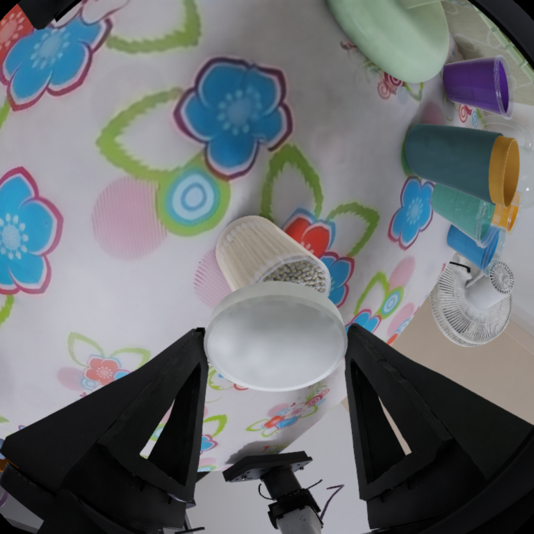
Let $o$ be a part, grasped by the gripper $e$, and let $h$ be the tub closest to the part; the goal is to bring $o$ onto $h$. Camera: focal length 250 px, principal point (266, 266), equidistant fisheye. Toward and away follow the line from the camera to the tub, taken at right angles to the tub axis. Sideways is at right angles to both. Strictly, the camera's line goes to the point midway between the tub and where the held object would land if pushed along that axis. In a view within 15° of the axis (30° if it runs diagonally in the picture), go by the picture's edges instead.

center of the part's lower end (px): (276, 338)
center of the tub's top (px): (291, 299)
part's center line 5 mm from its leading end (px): (276, 347)
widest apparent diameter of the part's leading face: 135 px
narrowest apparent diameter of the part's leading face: 96 px
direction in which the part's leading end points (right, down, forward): [0.01, -0.49, 0.87]
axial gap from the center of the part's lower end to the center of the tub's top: 32.0 mm
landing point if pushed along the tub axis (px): (249, 296)
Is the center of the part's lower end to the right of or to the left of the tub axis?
left
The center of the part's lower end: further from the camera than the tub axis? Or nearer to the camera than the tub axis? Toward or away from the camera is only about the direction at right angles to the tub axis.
nearer
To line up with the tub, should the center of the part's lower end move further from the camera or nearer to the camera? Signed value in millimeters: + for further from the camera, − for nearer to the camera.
20.1
